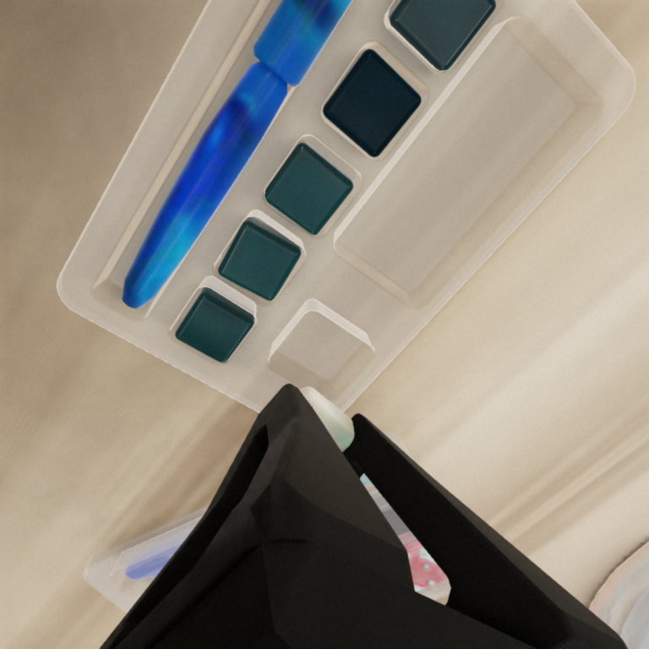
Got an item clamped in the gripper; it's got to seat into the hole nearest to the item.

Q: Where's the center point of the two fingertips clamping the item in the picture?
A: (312, 414)

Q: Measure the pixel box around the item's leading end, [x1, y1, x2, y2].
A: [261, 380, 357, 456]

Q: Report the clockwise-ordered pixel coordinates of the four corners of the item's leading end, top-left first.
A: (261, 419), (307, 380), (357, 421), (312, 456)

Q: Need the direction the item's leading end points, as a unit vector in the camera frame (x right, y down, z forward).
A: [-0.05, -0.48, 0.88]

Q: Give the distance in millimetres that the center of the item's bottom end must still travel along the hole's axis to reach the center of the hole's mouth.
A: 30.1 mm

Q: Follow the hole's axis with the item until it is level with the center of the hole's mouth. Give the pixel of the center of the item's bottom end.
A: (308, 364)

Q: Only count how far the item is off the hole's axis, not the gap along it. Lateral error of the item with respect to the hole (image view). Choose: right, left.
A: Left

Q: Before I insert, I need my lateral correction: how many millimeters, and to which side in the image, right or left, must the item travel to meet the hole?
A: 4.6 mm, right

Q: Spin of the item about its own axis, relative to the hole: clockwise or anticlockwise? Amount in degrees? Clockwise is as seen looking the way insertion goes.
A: clockwise, 9°

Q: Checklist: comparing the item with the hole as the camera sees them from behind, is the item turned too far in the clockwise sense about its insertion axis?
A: Yes

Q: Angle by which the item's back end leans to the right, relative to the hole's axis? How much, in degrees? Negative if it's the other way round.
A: 0

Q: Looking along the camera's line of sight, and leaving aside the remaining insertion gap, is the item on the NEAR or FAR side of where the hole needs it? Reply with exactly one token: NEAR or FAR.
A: FAR

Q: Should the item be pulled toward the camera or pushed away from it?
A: pulled

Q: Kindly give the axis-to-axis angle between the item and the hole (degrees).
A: 1°
